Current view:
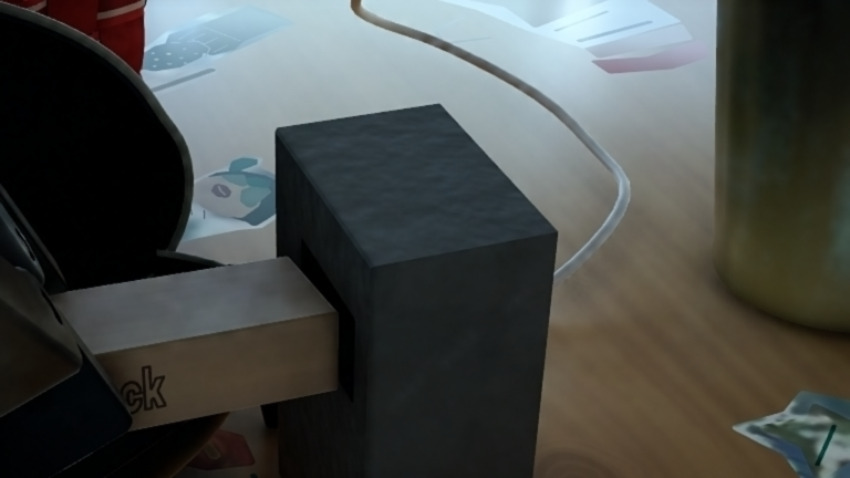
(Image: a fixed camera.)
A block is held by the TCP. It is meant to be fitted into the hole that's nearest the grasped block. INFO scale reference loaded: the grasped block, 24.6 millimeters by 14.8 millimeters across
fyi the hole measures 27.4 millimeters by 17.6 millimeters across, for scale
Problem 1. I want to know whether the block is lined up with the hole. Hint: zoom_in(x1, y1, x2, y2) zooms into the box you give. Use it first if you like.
zoom_in(120, 58, 540, 478)
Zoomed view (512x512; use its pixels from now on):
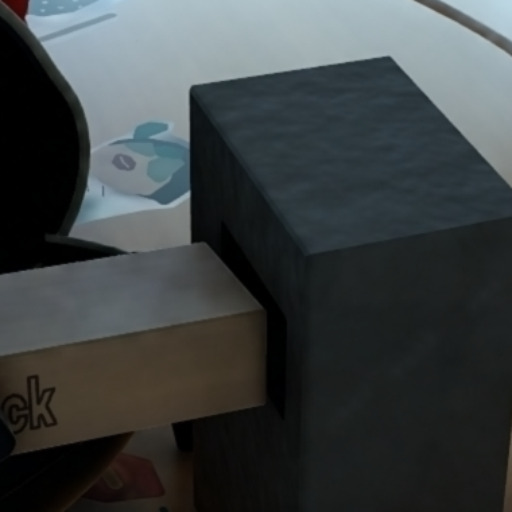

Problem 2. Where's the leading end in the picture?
(236,320)

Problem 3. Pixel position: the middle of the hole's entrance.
(252,318)

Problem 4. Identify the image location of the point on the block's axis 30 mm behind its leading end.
(29,357)

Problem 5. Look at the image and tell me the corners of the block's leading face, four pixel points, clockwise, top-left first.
(205,239), (268,310), (268,405), (206,329)

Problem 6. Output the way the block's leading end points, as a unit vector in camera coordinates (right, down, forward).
[0.91, -0.15, 0.39]

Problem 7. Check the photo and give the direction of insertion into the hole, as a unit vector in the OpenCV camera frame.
[0.92, -0.17, 0.35]

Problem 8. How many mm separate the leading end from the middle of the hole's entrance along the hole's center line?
2 mm

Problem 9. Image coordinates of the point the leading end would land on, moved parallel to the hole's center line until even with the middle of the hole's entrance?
(252,317)

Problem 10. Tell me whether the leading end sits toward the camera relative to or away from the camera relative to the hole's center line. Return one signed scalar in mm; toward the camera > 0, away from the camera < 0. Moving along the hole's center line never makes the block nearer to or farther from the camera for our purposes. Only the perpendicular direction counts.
0

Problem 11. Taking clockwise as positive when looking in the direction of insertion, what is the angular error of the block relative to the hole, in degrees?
-7°

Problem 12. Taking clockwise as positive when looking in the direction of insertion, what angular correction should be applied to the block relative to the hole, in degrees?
7°

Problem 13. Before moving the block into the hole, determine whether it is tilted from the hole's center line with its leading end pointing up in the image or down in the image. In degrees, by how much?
Down, 1 deg

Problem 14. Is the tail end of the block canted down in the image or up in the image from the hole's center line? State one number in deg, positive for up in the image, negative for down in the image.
1

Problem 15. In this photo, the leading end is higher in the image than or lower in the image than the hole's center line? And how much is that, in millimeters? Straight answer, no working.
0 mm

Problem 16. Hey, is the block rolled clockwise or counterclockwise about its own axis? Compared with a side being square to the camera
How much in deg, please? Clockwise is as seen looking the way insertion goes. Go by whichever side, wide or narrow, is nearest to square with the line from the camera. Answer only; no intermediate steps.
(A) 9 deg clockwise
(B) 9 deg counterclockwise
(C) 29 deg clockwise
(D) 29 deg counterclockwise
C

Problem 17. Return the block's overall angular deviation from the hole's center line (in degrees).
3 deg
